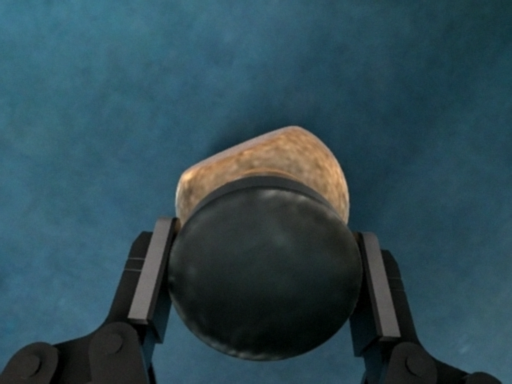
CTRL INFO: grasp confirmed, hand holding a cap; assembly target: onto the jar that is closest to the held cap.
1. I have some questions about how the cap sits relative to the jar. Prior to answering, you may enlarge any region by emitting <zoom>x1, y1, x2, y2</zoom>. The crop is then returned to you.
<zoom>110, 84, 410, 384</zoom>
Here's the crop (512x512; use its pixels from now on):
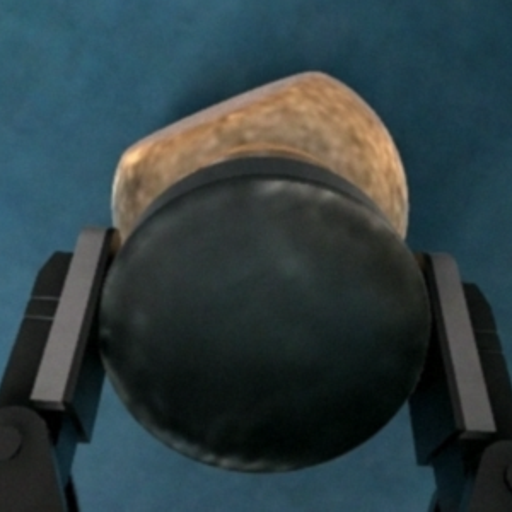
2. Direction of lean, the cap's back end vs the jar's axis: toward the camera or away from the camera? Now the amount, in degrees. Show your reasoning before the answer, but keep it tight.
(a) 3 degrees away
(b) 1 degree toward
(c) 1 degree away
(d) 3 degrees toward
If it were straight, the cap would be seen about 24° from end-on
It's seen about 27° from end-on
Its back end leans 27 - 24 = 3° away from the camera, so its leading end points toward the camera
=> a
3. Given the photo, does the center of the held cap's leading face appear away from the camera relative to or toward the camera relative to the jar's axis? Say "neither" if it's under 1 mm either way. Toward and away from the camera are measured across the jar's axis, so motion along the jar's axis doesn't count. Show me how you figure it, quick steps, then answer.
Leading end at (262, 299), jar at (264, 263)
Gap along the axis ≈ 9.1 mm
Pushed straight on, it lands at (261, 283)
Its miss has a component of 19.7 px away from the camera
Scale that way ≈ 4.02 px/mm
Offset = 19.7 / 4.02 = 4.9 mm
=> away
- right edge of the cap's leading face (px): (409, 289)
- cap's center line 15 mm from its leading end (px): (264, 335)
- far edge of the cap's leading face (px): (271, 423)
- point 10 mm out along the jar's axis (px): (265, 279)
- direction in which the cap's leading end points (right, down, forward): [0.00, -0.27, 0.96]
